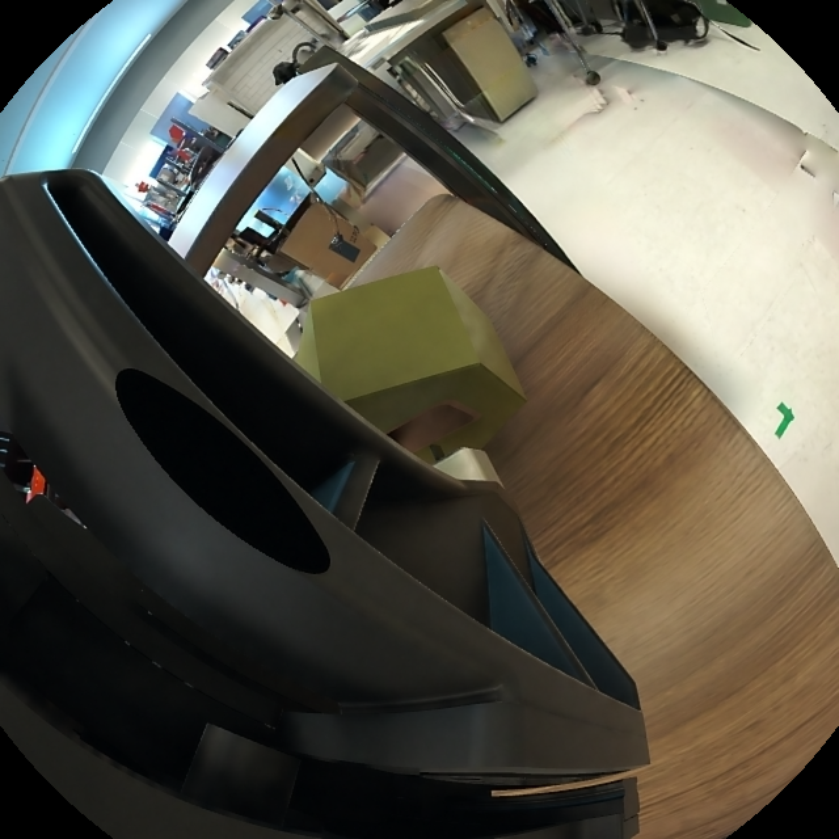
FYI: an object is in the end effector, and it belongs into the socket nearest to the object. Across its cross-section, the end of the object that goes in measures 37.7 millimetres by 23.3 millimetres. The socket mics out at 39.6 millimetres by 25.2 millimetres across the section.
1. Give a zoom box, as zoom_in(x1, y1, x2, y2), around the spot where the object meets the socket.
zoom_in(320, 320, 520, 520)
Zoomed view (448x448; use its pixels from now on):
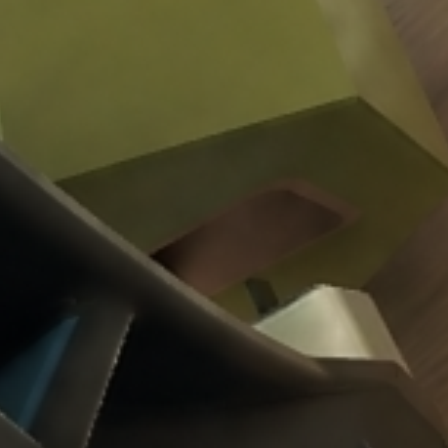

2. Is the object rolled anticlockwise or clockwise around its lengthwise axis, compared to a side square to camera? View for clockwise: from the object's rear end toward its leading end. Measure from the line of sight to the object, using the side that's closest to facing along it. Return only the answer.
anticlockwise

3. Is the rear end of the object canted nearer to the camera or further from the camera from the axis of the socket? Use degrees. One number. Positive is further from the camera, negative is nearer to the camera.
-1

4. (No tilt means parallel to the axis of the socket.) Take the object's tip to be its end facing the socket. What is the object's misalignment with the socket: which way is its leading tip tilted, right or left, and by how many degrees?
Left, 8 degrees
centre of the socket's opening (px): [216, 257]
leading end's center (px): [226, 301]
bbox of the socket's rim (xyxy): [77, 183, 352, 311]
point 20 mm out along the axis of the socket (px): [250, 373]
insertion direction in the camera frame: [-0.26, -0.88, 0.40]
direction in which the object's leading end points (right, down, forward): [-0.40, -0.82, 0.41]
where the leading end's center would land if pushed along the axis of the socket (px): [213, 257]
